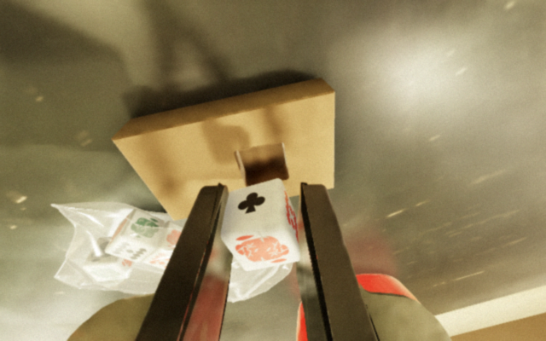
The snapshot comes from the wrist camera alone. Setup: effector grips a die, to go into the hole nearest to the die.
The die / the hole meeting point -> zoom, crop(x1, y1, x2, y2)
crop(180, 110, 350, 280)
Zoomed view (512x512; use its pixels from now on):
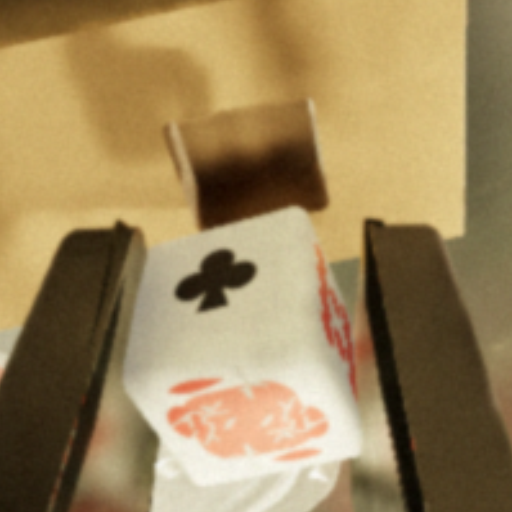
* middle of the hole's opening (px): (251, 169)
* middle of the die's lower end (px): (252, 281)
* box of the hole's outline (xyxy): [159, 92, 331, 235]
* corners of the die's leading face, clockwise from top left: (143, 242), (303, 196), (353, 318), (210, 353)
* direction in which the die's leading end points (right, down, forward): [0.00, -0.56, 0.83]
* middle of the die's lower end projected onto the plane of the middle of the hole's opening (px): (241, 172)
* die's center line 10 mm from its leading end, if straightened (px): (262, 367)
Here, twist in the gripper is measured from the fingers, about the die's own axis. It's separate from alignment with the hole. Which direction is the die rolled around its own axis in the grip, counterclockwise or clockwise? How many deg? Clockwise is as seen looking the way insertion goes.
19 deg counterclockwise
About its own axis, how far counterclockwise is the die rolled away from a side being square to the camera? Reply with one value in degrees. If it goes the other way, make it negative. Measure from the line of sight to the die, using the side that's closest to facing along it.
23
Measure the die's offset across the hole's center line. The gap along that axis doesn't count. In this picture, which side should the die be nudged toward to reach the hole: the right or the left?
It should be nudged toward the right.
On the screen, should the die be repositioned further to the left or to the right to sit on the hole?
It should be repositioned further to the right.
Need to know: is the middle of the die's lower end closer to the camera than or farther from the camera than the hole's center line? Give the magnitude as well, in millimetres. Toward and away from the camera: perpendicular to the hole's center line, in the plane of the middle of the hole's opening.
0 mm
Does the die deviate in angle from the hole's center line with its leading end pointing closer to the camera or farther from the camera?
farther
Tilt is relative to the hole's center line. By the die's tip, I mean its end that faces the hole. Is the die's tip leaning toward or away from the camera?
It's leaning away from the camera.
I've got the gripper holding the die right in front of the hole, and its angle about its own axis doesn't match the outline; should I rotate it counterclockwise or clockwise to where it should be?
Rotate it 9° clockwise.
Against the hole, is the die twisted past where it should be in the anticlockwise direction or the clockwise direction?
anticlockwise
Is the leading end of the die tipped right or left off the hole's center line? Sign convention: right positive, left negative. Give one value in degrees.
6
